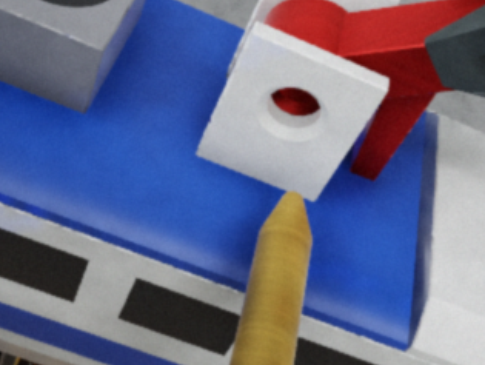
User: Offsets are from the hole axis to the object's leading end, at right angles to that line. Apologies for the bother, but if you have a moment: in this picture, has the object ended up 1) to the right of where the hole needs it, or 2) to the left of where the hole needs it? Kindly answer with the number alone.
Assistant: 1

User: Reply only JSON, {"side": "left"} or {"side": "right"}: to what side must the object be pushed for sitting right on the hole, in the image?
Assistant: {"side": "left"}

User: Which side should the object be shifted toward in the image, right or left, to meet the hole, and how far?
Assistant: Left, 3.4 mm

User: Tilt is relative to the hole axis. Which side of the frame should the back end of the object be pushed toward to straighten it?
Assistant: Left

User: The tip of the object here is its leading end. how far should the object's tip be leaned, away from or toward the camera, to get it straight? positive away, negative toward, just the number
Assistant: -3°

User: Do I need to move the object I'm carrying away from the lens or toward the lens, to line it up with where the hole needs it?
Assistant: I need to move it toward the lens.

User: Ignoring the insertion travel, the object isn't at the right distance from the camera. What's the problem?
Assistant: It's too far from the camera.
